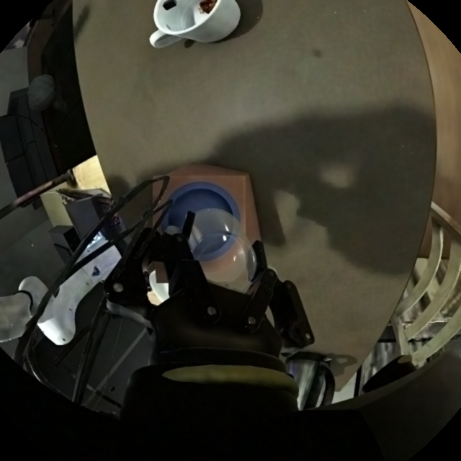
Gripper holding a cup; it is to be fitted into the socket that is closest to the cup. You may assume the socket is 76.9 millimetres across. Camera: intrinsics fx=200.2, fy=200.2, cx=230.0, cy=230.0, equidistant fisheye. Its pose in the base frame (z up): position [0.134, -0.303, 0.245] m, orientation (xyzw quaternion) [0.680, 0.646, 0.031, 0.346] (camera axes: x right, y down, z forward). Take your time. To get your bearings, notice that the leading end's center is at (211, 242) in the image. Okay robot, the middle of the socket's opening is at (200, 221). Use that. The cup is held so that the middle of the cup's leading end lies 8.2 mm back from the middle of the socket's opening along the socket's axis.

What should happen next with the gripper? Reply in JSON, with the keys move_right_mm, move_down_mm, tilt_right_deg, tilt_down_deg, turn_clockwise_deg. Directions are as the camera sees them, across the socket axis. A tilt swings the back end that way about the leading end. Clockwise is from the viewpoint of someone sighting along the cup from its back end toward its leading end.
{"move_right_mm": -12.0, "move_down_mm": -22.8, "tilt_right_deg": -3, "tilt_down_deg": -6, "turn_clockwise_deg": 0}

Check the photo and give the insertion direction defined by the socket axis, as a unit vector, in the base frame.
[0.40, -0.57, -0.72]

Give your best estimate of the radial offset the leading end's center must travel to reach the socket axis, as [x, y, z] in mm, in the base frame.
[-23.0, -11.0, -4.3]

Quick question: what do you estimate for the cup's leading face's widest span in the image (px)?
67 px

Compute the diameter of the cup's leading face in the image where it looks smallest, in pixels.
65 px

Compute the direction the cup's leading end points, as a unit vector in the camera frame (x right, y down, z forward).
[-0.20, -0.16, 0.97]

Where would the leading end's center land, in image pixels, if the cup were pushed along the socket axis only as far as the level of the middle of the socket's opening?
(211, 241)
